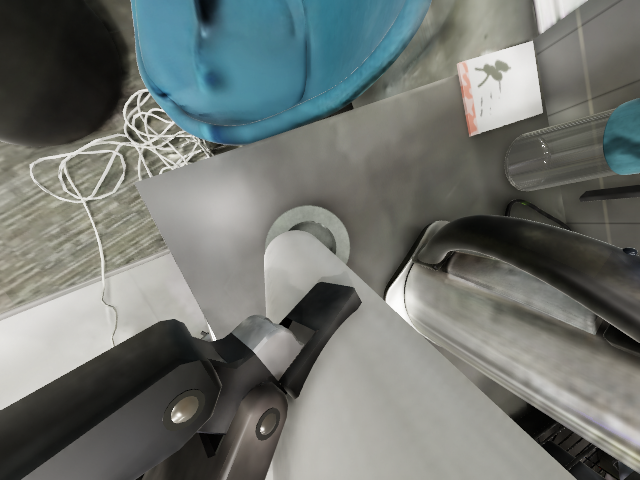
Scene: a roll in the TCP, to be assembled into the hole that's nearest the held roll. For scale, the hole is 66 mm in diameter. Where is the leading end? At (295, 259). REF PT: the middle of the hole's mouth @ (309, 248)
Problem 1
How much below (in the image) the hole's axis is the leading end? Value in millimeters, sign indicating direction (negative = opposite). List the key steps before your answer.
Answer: Leading end at (295, 259), hole at (309, 248)
Gap along the axis ≈ 17.6 mm
Pushed straight in, it lands at (293, 256)
Its miss has a component of 7.2 px down in the image
Scale that way ≈ 0.84 px/mm
Offset = 7.2 / 0.84 = 8.6 mm
Final answer: 8.6
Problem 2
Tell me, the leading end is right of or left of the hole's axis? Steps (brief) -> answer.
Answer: Leading end at (295, 259), hole at (309, 248)
Gap along the axis ≈ 17.6 mm
Pushed straight in, it lands at (293, 256)
Its miss has a component of 15.7 px left
Scale that way ≈ 0.85 px/mm
Offset = 15.7 / 0.85 = 18.5 mm
Final answer: Left
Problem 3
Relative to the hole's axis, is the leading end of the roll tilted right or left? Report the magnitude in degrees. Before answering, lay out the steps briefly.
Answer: Leading end at (295, 259)
50 mm back along its center line: (304, 279)
If it were straight, that would be at (300, 270)
The difference has a component of 4.6 px right
At about 1.19 px/mm, that's 4.6 / 1.19 = 3.9 mm
Its tail end leans asin(3.9 / 50) = 4° that way, so its leading end points left
Final answer: 4° left
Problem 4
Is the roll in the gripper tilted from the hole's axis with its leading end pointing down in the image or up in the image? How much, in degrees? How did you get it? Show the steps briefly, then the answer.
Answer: Leading end at (295, 259)
50 mm back along its center line: (304, 279)
If it were straight, that would be at (300, 270)
The difference has a component of 9.6 px down in the image
At about 1.17 px/mm, that's 9.6 / 1.17 = 8.2 mm
Its tail end leans asin(8.2 / 50) = 9° that way, so its leading end points up in the image
Final answer: 9° up
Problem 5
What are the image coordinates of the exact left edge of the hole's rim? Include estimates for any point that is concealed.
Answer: (281, 249)
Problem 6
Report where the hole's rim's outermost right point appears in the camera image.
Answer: (336, 248)
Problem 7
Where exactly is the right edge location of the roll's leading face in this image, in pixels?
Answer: (323, 257)
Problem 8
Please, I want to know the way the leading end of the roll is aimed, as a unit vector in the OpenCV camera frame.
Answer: [-0.28, -0.25, 0.93]
